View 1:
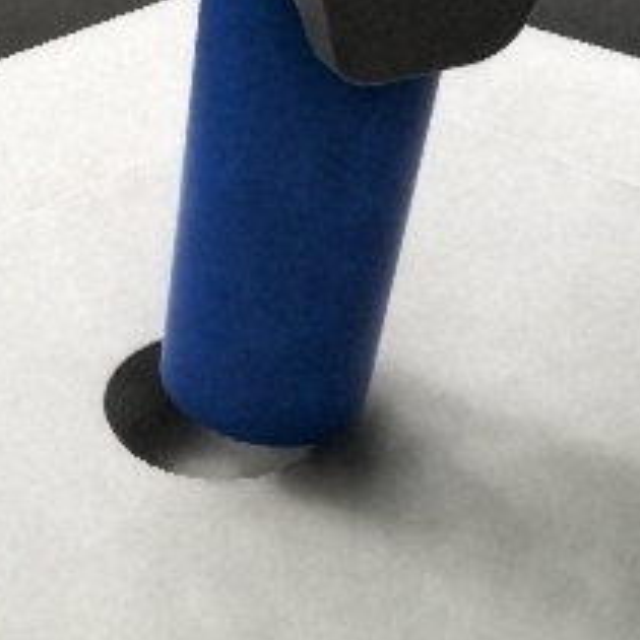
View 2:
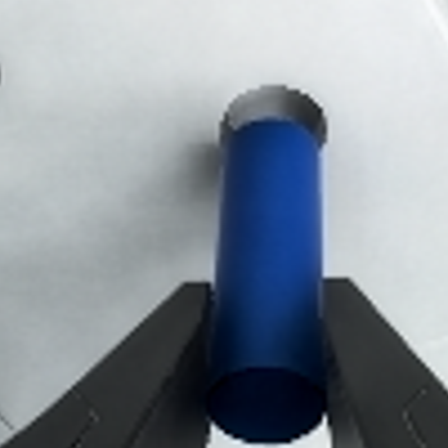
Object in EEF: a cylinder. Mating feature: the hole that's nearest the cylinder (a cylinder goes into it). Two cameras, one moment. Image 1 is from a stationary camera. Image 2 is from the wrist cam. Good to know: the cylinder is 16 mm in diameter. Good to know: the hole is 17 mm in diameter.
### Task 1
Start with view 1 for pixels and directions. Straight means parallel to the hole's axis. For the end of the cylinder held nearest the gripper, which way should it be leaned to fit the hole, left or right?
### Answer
left

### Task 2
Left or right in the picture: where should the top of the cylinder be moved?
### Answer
Left

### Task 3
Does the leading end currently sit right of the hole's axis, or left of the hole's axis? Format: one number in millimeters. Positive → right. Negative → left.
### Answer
3.6

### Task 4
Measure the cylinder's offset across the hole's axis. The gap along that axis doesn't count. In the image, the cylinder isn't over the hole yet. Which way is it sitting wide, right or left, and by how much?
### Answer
Right, 3.6 mm

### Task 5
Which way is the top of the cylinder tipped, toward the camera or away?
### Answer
away

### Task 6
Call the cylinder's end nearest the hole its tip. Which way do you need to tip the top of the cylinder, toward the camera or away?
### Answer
toward

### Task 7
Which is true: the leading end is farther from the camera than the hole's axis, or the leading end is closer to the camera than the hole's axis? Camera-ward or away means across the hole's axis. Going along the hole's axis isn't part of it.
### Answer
farther
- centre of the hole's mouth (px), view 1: [215, 398]
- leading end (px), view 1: [261, 381]
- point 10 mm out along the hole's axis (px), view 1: [217, 294]
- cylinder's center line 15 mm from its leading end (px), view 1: [289, 216]
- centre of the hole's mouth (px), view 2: [273, 130]
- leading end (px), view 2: [272, 153]
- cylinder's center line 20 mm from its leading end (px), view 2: [270, 244]
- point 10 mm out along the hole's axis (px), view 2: [273, 168]
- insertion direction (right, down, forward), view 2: [0.01, -0.46, 0.89]
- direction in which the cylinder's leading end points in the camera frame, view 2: [0.02, -0.54, 0.84]
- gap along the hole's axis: 1.1 mm
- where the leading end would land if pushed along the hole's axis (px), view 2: [272, 149]
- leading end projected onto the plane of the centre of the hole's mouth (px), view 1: [261, 392]

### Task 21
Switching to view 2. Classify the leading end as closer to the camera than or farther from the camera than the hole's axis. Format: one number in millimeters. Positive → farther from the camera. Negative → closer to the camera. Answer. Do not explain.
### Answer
3.7
